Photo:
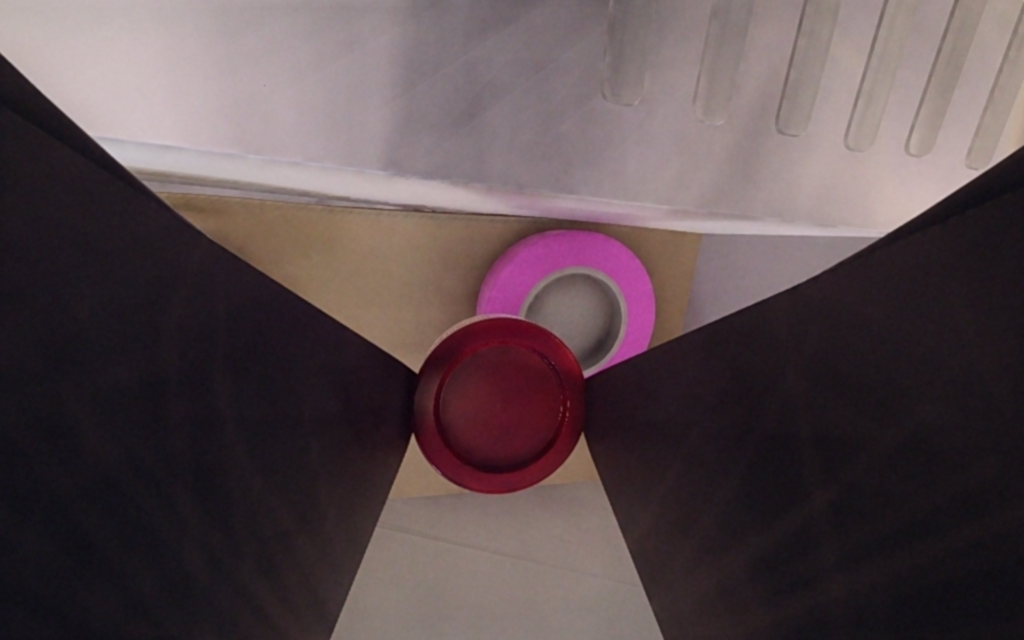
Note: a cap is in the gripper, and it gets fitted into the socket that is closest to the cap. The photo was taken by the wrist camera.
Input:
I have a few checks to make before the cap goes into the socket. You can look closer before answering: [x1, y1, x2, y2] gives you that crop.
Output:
[170, 50, 760, 640]
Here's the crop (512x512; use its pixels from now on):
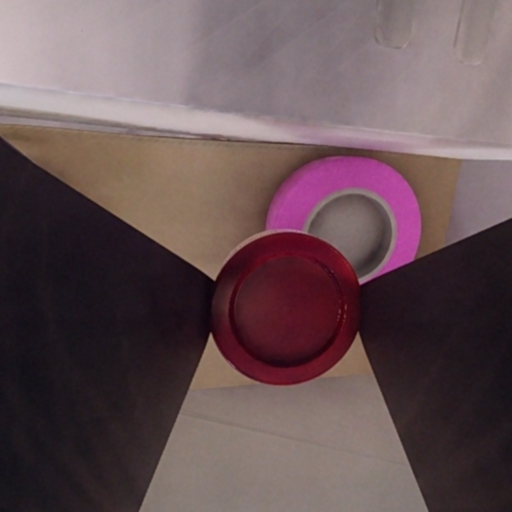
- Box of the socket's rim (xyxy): [306, 193, 391, 281]
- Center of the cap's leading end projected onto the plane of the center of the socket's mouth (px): (267,253)

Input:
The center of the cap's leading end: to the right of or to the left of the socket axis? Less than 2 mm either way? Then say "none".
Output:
Left

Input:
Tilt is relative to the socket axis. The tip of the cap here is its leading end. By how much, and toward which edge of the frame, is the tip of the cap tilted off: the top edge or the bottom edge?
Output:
13° toward the bottom edge

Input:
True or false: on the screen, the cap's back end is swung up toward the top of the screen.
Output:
True
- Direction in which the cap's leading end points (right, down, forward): [-0.16, -0.04, 0.99]
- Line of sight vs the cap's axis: 16°
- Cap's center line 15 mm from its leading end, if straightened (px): (291,319)
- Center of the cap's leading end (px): (282,295)

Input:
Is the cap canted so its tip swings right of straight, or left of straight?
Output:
Right
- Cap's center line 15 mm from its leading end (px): (288,308)
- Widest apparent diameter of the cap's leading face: 135 px
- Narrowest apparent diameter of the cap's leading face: 129 px
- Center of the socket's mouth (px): (350,239)
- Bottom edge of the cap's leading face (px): (284,360)

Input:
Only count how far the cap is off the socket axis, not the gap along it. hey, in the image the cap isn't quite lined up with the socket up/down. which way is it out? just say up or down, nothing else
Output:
down
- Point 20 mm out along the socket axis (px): (368,251)
